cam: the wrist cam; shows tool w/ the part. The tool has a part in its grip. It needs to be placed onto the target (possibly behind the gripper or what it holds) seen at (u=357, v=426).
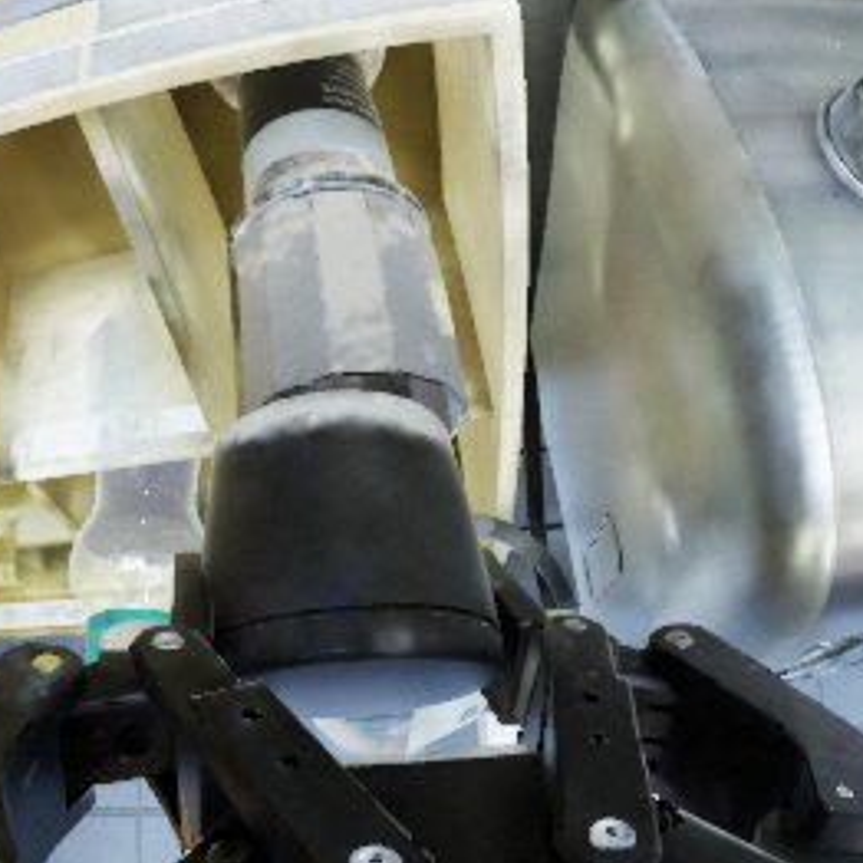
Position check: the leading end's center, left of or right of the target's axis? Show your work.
Leading end at [330, 451], target at [357, 426]
Gap along the axis ≈ 6.8 mm
Pushed straight on, it lands at [328, 422]
Its miss has a component of 28.5 px left
Scale that way ≈ 4.59 px/mm
Offset = 28.5 / 4.59 = 6.2 mm
Final answer: Left

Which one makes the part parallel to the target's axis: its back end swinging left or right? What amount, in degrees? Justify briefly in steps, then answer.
Leading end at [330, 451]
50 mm back along its center line: [346, 687]
If it were straight, that would be at [348, 689]
The difference has a component of 1.8 px left
At about 5.21 px/mm, that's 1.8 / 5.21 = 0.3 mm
Its back end leans asin(0.3 / 50) = 0° that way
Final answer: 0°

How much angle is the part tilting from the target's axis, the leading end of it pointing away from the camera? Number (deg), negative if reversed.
3

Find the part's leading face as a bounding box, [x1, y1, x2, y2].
[212, 388, 447, 500]

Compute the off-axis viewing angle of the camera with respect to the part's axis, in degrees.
62°

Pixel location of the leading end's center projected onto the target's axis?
[360, 455]

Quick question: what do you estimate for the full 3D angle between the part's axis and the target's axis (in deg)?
3°
